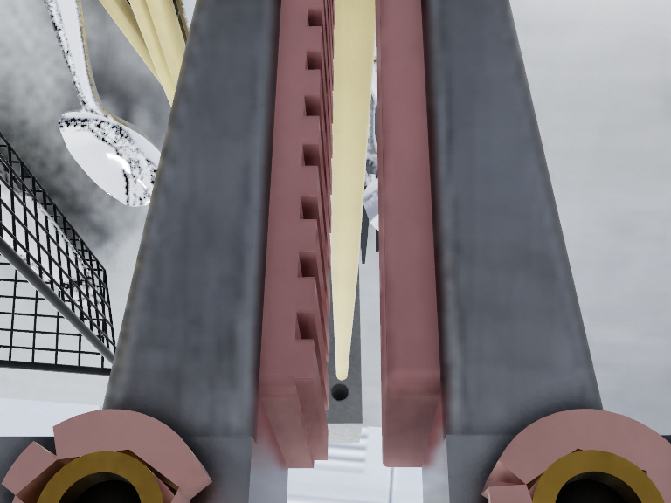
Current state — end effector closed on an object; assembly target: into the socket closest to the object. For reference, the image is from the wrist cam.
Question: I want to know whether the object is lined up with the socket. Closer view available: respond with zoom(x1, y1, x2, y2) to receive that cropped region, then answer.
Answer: zoom(290, 330, 390, 430)
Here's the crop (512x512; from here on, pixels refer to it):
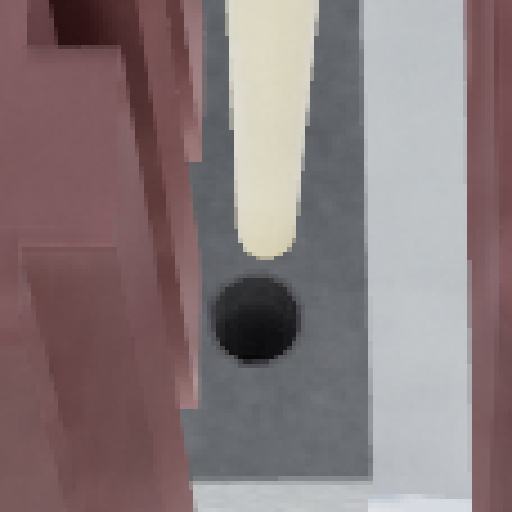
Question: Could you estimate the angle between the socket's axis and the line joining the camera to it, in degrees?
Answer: 15
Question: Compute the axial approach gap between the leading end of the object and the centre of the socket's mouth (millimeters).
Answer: 13
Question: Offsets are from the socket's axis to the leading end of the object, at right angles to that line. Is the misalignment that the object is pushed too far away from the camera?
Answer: Yes
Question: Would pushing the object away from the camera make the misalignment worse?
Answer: Yes
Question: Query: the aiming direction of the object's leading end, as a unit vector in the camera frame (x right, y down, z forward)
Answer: [0.00, 0.37, 0.93]
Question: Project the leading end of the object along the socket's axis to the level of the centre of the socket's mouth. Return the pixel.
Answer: (263, 286)
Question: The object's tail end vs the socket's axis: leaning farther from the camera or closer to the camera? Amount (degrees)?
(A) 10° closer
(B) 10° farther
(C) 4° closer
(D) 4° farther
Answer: C
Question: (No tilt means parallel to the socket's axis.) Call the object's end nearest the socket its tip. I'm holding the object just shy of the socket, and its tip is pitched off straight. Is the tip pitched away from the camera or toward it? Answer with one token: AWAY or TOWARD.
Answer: AWAY
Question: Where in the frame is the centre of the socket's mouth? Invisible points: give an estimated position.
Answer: (256, 319)
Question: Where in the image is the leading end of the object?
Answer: (266, 233)
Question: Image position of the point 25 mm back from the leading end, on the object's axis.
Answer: (268, 142)
